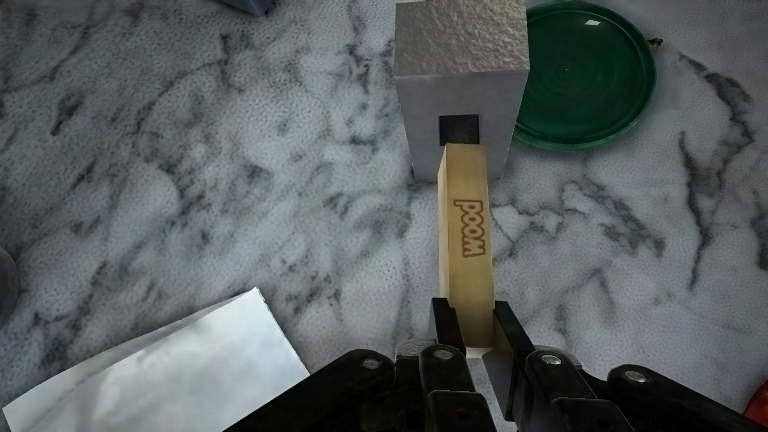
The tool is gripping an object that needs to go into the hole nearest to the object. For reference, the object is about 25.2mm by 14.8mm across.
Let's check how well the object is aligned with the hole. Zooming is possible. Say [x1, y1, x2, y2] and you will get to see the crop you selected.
[290, 82, 640, 432]
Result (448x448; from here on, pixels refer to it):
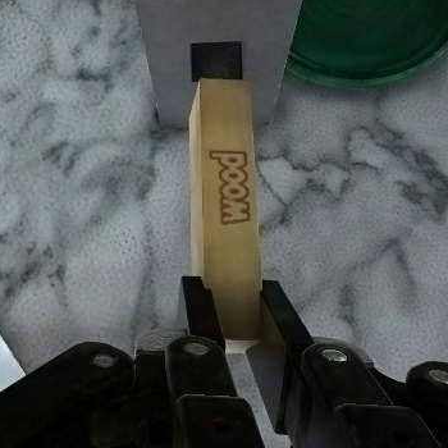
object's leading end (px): (217, 99)
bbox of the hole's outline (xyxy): [188, 40, 247, 82]
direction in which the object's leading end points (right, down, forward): [0.03, -0.92, 0.40]
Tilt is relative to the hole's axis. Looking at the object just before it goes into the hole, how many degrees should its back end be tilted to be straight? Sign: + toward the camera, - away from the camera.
-7°
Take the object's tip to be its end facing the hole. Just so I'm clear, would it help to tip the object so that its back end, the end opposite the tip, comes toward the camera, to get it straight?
No
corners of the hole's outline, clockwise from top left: (188, 43), (247, 40), (242, 80), (191, 82)
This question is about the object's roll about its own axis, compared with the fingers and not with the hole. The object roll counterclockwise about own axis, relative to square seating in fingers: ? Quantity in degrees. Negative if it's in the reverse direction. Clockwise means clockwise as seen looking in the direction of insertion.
0
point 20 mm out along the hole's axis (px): (218, 122)
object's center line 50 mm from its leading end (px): (223, 256)
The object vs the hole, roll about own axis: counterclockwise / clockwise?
clockwise
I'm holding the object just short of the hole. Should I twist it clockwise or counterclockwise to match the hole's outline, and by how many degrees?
Counterclockwise, 9 degrees.
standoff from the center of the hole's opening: 12.3 mm
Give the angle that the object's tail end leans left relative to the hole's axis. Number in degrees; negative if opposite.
-1
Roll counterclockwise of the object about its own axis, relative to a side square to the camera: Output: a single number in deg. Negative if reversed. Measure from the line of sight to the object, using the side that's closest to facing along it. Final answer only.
-11
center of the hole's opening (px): (217, 63)
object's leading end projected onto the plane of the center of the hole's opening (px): (216, 64)
